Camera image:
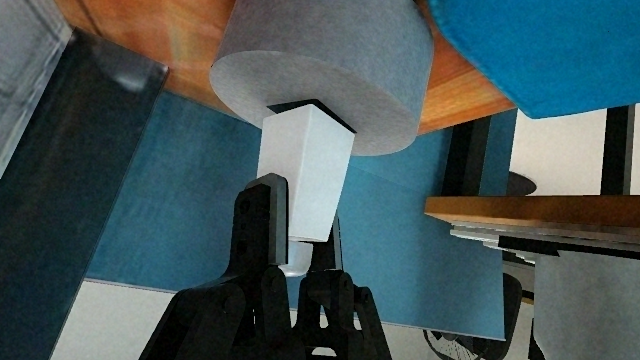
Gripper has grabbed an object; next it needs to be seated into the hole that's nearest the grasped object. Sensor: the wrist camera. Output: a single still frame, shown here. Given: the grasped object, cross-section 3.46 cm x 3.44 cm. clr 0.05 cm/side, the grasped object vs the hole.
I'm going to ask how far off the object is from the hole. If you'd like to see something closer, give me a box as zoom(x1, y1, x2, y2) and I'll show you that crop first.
zoom(180, 70, 430, 320)
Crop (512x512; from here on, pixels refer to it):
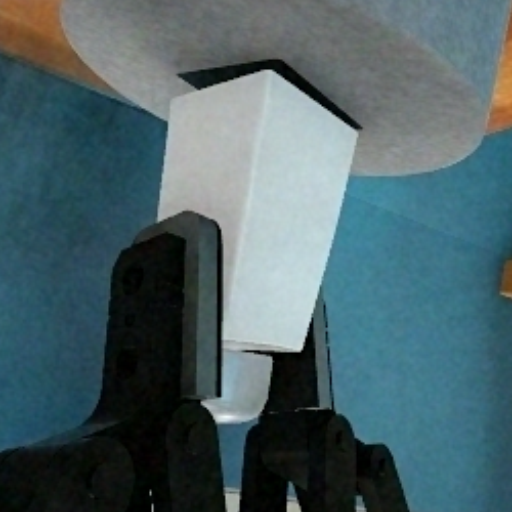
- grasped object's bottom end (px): (265, 114)
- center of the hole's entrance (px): (270, 102)
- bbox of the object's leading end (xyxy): [168, 65, 361, 149]
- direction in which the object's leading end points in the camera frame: [0.15, -0.96, 0.24]
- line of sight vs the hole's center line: 69 degrees
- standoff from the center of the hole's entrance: 4 mm
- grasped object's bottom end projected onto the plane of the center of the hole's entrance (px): (269, 101)
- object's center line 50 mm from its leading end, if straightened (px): (209, 310)
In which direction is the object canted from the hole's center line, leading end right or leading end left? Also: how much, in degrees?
left, 5 degrees
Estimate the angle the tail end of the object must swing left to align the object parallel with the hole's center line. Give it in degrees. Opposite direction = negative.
5
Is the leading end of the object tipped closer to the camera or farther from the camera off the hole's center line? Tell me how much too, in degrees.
farther, 4 degrees
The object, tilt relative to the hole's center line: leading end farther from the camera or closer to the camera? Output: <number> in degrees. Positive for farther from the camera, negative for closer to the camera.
4
